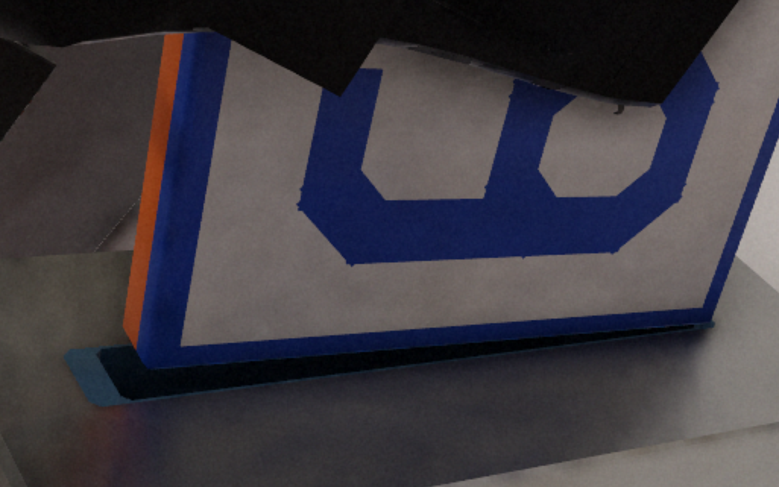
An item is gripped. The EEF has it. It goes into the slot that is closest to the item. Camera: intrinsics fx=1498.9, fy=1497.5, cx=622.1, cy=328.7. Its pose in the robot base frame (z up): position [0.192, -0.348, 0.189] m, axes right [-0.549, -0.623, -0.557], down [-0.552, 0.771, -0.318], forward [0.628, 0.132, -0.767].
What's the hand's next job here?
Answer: Roll the item 2 degrees anticlockwise, as seen from its rear end. Move the item 1.6 mm to the left and 2.4 mm toward the viewer. Then slide it straight in.

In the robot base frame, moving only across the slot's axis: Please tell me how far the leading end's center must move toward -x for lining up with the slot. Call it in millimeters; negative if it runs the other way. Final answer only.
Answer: +1.0

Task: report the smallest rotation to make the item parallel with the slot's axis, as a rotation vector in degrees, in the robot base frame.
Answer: [-1, 0, 0]

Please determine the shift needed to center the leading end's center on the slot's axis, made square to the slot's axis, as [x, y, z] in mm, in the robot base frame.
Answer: [-1.0, 1.3, 2.4]
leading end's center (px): (448, 327)
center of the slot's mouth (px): (431, 337)
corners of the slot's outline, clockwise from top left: (93, 349), (658, 289), (699, 327), (124, 401)
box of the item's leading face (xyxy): [119, 291, 713, 375]
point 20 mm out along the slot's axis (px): (472, 176)
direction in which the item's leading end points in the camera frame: [-0.28, 0.83, 0.48]
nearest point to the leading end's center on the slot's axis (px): (431, 334)
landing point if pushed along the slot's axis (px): (448, 330)
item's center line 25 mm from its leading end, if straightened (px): (502, 124)
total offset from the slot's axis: 2.9 mm
